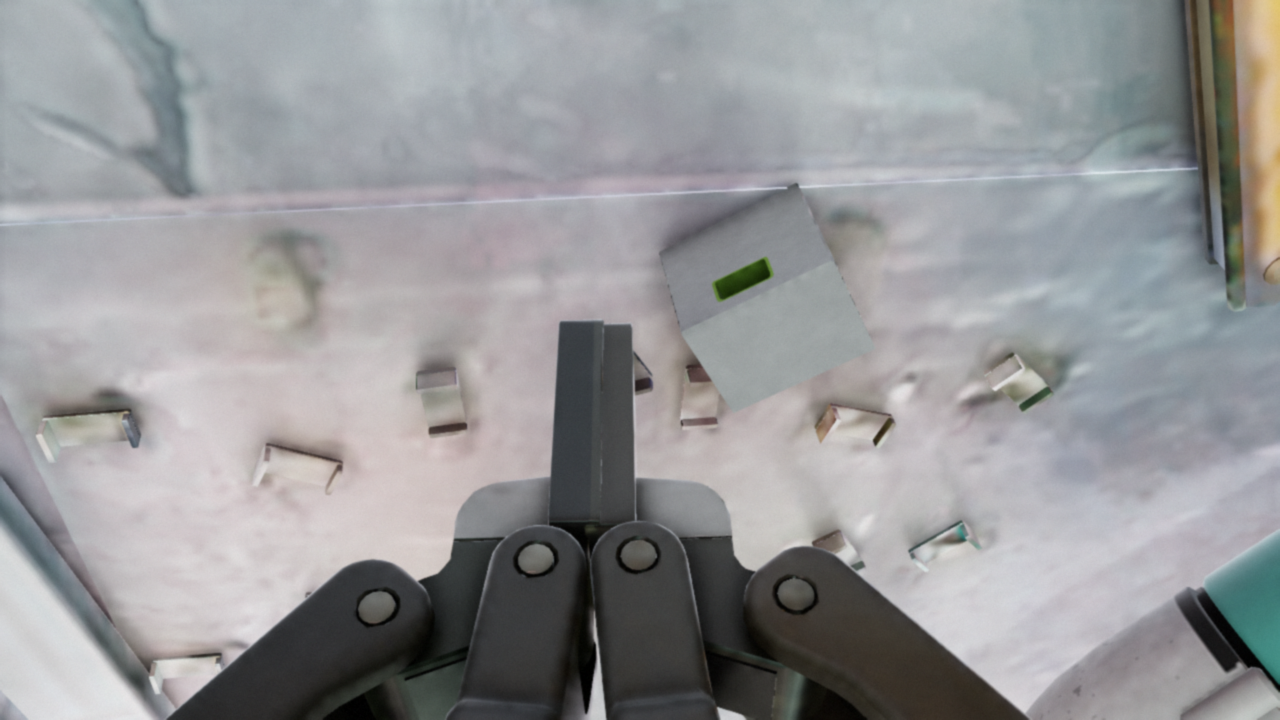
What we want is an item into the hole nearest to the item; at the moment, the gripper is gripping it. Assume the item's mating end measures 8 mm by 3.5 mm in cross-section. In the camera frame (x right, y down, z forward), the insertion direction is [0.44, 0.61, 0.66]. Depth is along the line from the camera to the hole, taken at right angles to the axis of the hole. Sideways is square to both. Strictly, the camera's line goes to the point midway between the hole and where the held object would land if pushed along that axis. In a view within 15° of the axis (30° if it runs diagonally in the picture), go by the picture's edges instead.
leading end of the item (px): (631, 388)
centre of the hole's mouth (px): (742, 279)
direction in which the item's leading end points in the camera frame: [0.41, 0.52, 0.75]
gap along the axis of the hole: 1.8 mm
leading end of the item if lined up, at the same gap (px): (738, 272)
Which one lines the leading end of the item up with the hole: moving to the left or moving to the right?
right
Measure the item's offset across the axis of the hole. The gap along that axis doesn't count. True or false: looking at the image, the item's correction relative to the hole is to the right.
True
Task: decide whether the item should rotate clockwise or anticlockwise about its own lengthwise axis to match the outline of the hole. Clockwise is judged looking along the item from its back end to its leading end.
anticlockwise
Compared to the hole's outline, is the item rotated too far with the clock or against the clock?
with
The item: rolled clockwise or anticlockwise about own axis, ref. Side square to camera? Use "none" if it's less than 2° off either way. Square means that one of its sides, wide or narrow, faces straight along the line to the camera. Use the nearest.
clockwise
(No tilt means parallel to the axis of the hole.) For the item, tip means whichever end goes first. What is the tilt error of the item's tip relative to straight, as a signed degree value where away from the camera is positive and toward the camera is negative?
+8°
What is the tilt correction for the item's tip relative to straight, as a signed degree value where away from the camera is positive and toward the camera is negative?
-8°
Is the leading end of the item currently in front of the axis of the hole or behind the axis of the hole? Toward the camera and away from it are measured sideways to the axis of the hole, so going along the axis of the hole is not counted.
in front
